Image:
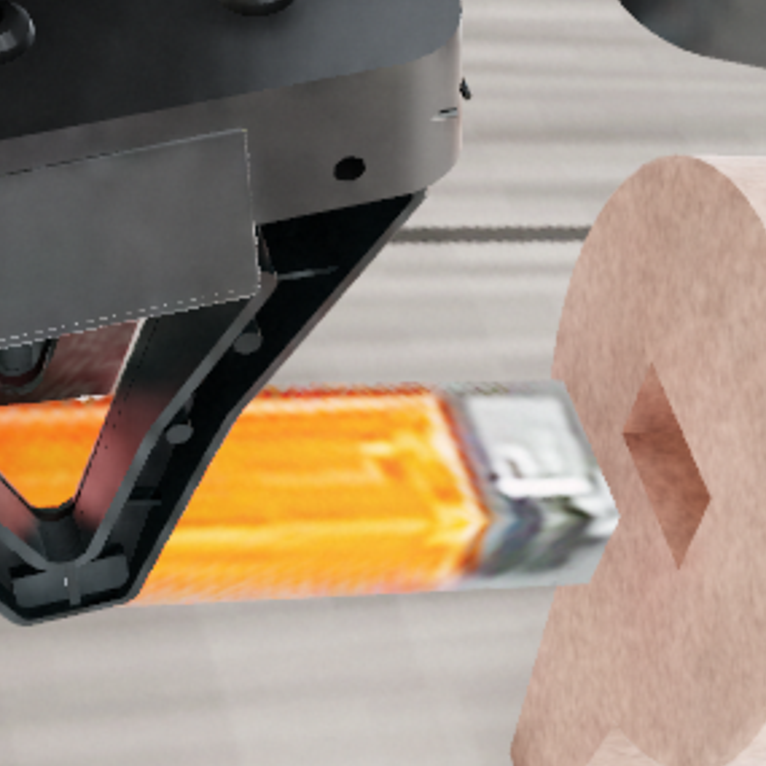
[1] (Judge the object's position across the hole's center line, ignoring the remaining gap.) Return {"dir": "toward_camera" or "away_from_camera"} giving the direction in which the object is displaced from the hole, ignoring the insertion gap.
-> {"dir": "toward_camera"}

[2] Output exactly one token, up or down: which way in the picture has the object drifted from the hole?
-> down

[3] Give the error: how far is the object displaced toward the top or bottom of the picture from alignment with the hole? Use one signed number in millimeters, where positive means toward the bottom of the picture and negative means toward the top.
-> +2 mm
